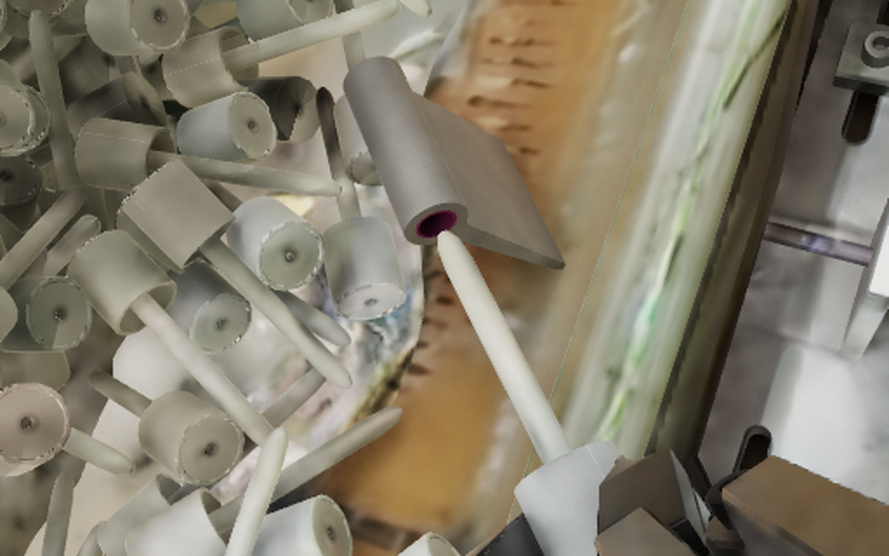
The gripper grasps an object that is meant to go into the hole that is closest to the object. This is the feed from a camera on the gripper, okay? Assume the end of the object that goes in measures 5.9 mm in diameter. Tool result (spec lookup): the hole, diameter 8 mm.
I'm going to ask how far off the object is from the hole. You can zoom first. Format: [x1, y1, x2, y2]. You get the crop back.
[300, 100, 570, 370]
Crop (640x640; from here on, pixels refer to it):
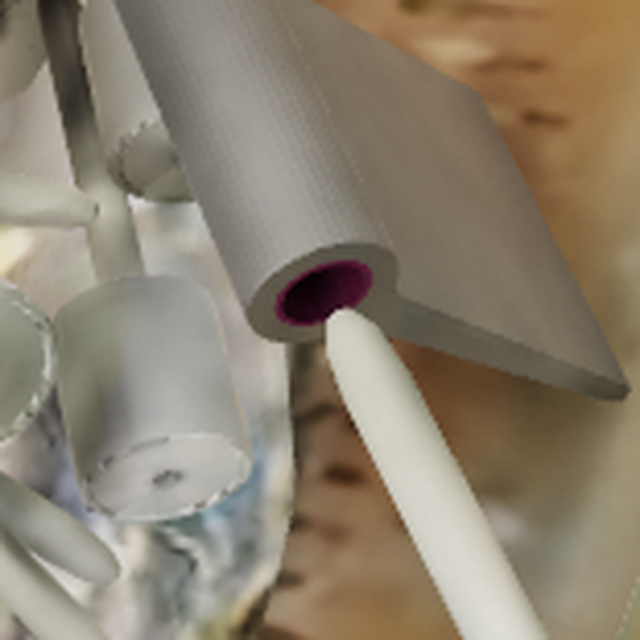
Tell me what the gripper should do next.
Swing the object's back end 2.9° left and 2.9° toward the camera, pivoting on its leading end. Move the object 6 mm away from the camera. Then guide it straight in.
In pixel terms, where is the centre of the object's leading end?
(338, 313)
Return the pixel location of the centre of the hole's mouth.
(323, 293)
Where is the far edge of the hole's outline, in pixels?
(333, 315)
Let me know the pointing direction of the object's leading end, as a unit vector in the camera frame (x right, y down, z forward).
[-0.40, -0.81, 0.43]
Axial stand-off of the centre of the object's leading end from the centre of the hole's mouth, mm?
6 mm
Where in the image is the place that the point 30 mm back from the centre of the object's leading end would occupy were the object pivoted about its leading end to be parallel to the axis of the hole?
(472, 613)
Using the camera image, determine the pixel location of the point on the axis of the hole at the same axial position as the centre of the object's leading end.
(348, 348)
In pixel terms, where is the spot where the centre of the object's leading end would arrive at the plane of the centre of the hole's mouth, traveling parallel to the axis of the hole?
(313, 257)
